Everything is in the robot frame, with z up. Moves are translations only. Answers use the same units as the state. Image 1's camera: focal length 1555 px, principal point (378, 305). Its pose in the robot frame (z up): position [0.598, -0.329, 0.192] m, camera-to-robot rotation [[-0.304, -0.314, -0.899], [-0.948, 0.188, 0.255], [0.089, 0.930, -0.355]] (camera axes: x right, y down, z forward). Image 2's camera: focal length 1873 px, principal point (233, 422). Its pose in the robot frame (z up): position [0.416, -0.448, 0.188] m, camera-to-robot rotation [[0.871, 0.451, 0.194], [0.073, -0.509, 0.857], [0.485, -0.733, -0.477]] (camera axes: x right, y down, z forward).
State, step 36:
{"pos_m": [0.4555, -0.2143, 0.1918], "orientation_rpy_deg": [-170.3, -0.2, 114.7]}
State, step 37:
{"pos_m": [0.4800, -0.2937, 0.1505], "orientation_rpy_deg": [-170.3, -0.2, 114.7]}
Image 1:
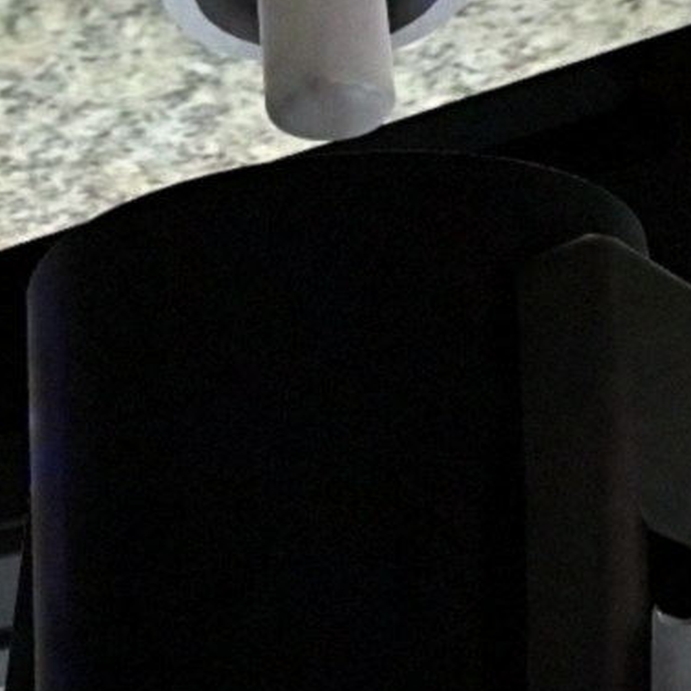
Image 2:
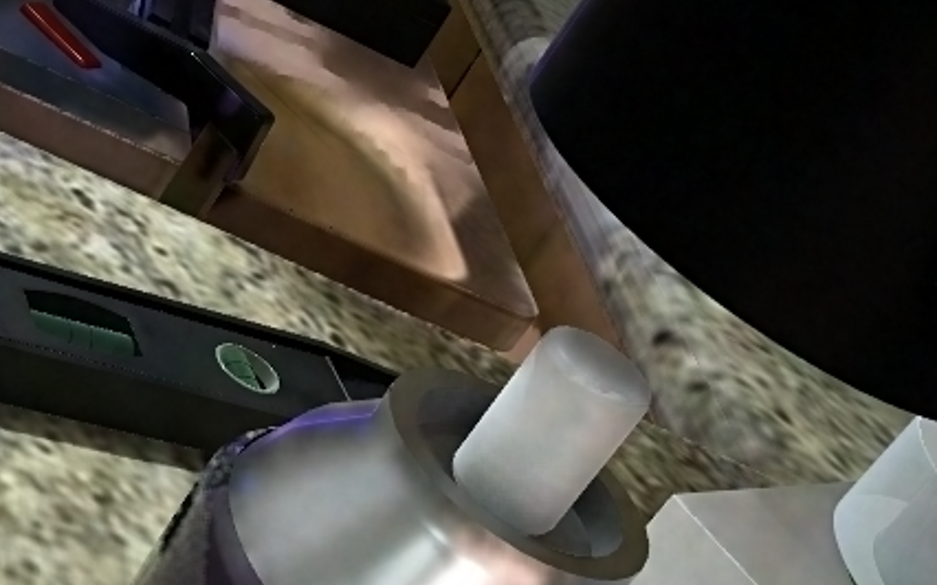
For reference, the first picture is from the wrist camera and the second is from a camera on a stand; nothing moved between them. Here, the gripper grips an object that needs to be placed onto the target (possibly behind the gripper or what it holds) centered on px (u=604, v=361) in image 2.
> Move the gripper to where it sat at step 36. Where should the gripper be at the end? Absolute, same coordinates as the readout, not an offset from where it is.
[0.4555, -0.2143, 0.1918]
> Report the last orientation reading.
[-170.3, -0.2, 114.7]
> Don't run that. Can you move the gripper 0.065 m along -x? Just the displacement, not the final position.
[-0.0650, 0.0000, 0.0000]
